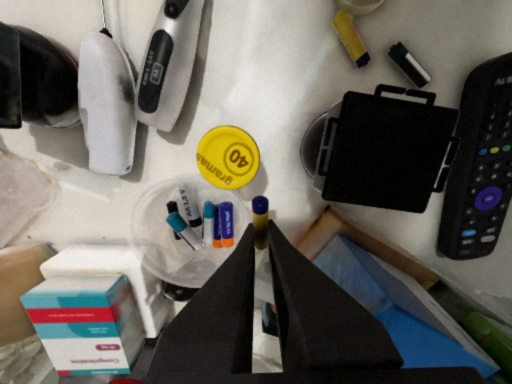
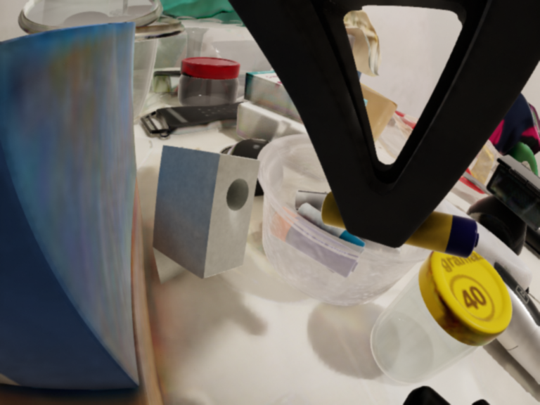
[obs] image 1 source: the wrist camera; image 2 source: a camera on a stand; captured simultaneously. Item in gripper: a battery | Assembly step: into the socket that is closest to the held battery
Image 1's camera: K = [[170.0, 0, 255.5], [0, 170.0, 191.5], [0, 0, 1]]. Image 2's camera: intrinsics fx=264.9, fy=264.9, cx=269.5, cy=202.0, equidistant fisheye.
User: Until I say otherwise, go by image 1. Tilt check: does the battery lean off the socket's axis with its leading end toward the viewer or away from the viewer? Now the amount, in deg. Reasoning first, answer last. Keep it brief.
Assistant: If it were straight, the battery would be seen about 39° from end-on
It's seen about 36° from end-on
Its tail end leans 39 - 36 = 3° toward the viewer, so its leading end points away from the viewer
So: 3° away
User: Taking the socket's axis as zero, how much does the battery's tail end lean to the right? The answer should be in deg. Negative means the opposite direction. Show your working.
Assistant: Leading end at [261, 244]
30 mm back along its center line: [260, 213]
If it were straight, that would be at [260, 212]
The difference has a component of 0.0 px to the right
At about 1.65 px/mm, that's 0.0 / 1.65 = 0.0 mm
Its tail end leans asin(0.0 / 30) = 0° that way
So: 0
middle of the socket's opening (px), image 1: [269, 267]
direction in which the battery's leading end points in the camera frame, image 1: [0.04, 0.80, 0.60]
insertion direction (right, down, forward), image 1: [0.03, 0.83, 0.55]
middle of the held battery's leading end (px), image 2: [327, 207]
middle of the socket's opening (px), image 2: [238, 194]
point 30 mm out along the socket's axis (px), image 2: [324, 219]
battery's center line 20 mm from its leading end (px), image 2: [396, 222]
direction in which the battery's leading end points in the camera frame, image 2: [-0.81, -0.19, 0.56]
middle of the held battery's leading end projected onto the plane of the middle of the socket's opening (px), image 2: [250, 187]
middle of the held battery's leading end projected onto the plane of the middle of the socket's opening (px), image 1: [261, 267]
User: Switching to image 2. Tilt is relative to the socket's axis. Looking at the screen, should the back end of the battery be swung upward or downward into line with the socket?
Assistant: downward
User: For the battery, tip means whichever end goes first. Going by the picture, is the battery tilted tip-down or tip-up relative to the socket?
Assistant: tip-down
